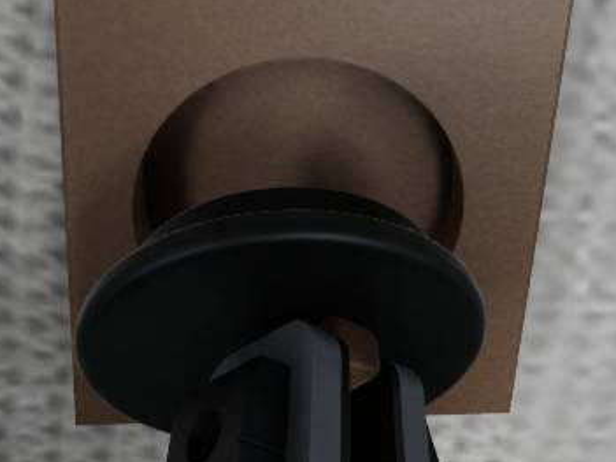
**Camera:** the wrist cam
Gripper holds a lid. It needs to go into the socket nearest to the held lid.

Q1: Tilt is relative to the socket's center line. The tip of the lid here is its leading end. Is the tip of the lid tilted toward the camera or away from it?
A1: toward

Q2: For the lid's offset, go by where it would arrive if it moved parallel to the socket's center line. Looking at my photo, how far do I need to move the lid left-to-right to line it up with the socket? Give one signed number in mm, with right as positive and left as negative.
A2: +3 mm

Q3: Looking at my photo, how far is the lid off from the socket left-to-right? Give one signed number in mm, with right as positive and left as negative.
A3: -3 mm
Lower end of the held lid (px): [287, 284]
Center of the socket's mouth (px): [302, 213]
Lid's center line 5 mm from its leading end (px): [287, 312]
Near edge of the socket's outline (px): [300, 57]
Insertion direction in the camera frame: [-0.14, -0.33, 0.93]
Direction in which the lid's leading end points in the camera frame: [-0.11, -0.67, 0.73]
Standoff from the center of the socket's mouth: 23 mm
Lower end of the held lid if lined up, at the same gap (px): [305, 284]
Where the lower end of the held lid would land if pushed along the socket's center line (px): [287, 213]
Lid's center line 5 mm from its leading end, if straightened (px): [287, 303]
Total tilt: 23 deg
